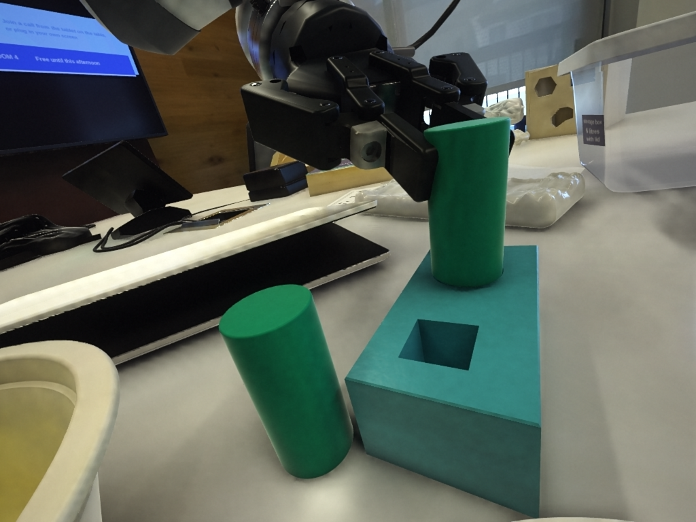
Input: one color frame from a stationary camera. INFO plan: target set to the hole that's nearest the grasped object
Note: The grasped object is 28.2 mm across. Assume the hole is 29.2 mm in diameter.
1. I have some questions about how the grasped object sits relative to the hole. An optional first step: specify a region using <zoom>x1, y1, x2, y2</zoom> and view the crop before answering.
<zoom>350, 60, 590, 300</zoom>
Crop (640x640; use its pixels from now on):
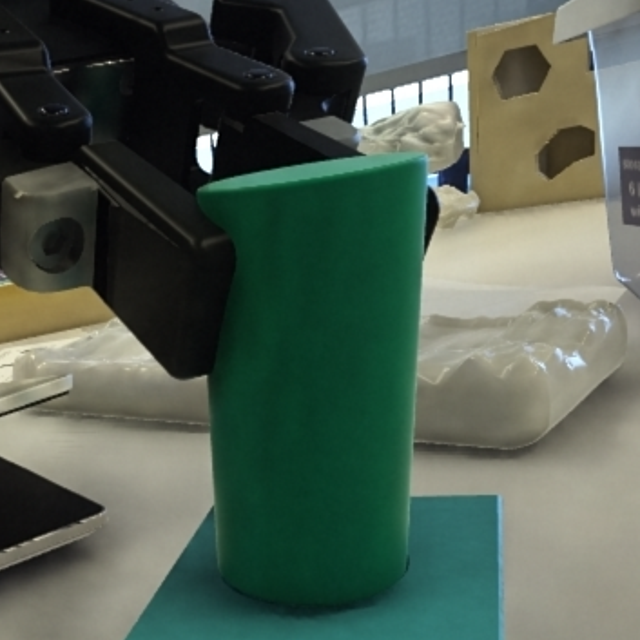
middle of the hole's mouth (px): (310, 562)
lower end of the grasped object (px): (308, 562)
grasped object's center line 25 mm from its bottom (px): (307, 413)
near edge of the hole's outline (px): (314, 606)
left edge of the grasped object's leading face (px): (217, 562)
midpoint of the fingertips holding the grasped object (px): (307, 291)
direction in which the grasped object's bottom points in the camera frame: [0.16, 0.89, 0.42]
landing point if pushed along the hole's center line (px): (309, 571)
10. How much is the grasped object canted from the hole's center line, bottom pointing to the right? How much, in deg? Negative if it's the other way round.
-4
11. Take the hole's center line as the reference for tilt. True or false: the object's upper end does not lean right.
false
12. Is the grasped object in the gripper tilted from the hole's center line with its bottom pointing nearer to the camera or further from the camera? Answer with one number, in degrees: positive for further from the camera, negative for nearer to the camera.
2
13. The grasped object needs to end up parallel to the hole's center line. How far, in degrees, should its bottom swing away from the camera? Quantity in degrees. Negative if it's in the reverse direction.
-2
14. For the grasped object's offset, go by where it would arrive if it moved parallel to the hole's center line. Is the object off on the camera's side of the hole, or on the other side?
the camera's side
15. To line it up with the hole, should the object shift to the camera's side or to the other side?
the other side
